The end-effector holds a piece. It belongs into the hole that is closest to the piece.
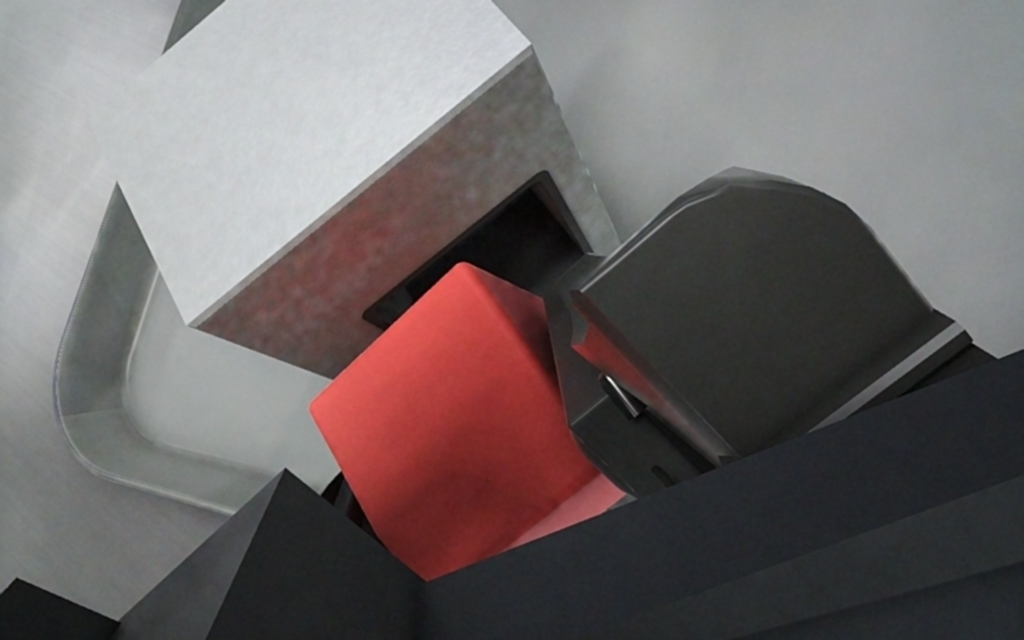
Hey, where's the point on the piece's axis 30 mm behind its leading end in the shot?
(534, 489)
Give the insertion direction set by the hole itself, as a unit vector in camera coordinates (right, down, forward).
[-0.54, -0.74, 0.40]
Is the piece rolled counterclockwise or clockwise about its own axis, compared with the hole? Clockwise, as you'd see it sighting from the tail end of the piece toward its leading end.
counterclockwise
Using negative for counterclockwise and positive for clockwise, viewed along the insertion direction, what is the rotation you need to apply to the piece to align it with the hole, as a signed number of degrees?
+9°
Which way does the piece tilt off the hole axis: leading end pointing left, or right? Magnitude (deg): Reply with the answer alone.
0°
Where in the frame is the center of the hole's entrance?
(492, 283)
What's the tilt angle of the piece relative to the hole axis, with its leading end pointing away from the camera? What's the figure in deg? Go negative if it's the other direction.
-1
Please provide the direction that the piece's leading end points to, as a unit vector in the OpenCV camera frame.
[-0.54, -0.74, 0.39]
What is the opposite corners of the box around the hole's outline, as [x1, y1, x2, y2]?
[370, 177, 588, 362]
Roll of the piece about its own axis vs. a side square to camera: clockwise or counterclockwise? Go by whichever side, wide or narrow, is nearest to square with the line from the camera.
counterclockwise
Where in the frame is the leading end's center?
(440, 347)
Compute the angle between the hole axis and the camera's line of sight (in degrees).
63°
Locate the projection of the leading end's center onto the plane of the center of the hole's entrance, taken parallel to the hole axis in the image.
(416, 311)
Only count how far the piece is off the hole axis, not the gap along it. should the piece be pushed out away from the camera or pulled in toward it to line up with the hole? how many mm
pushed out away from the camera, 7.7 mm
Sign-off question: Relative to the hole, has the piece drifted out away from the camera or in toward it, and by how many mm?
In toward the camera, 7.7 mm
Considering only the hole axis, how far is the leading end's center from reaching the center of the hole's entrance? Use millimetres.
8.7 mm
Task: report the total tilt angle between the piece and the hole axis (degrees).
1°
